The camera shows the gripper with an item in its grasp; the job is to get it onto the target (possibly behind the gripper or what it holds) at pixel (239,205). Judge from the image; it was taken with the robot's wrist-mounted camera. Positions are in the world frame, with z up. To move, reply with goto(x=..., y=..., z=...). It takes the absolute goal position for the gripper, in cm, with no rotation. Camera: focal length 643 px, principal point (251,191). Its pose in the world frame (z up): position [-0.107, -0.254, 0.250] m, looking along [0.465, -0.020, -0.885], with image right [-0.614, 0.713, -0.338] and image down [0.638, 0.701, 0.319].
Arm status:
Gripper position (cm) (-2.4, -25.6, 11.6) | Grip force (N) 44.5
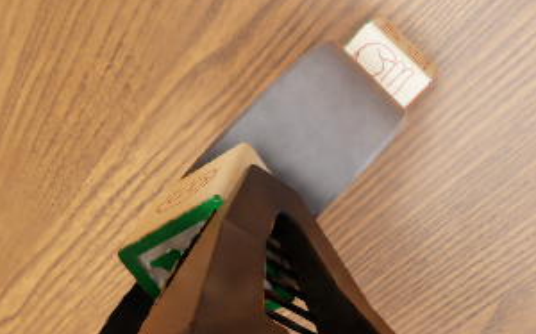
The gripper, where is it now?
(-2.4, -25.6, 11.6)
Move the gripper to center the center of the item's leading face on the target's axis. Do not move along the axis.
goto(x=-2.4, y=-25.6, z=11.6)
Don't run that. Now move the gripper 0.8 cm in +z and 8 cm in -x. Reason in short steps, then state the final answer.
Now at (-2.4, -25.6, 11.6)
Move by (-8.0, 0.0, 0.8)
x: -2.4 - 8.0 = -10.4
y: -25.6 + 0.0 = -25.6
z: 11.6 + 0.8 = 12.4
=> goto(x=-10.4, y=-25.6, z=12.4)
